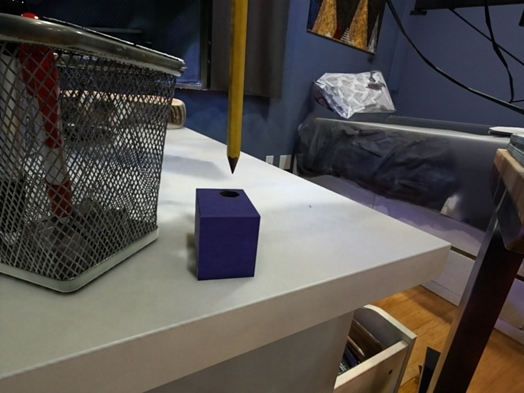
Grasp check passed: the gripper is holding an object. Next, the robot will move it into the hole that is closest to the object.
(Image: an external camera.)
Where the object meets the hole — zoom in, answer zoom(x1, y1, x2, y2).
zoom(170, 110, 270, 210)
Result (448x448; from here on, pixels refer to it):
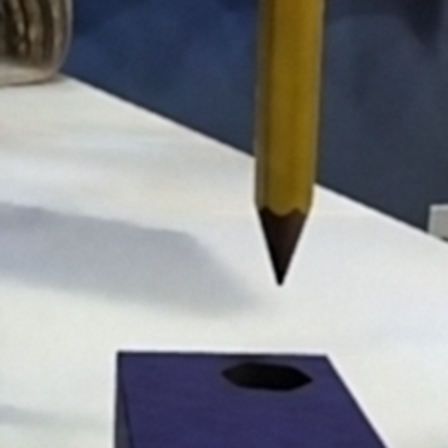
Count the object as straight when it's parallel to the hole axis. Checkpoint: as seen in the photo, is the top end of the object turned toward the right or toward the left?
left
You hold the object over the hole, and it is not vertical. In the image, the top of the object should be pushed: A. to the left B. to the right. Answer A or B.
B
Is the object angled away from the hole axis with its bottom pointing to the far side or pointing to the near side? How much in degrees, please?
Far side, 1.6 degrees
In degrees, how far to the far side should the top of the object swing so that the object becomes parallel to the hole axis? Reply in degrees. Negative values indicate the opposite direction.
1.6
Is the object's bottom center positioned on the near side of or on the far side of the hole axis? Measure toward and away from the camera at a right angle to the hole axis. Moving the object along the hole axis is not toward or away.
Far side
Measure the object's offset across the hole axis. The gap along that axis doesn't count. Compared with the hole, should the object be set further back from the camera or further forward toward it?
Further forward
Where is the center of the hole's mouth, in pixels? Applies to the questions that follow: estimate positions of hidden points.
(266, 376)
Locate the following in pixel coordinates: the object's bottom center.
(279, 285)
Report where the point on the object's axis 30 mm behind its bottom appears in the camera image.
(289, 65)
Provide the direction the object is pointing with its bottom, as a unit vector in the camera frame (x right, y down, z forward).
[-0.08, 0.94, 0.34]
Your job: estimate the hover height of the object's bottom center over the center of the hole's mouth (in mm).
12.1 mm
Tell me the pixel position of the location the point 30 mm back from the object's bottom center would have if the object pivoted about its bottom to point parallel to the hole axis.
(295, 65)
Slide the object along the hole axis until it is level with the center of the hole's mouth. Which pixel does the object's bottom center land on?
(274, 368)
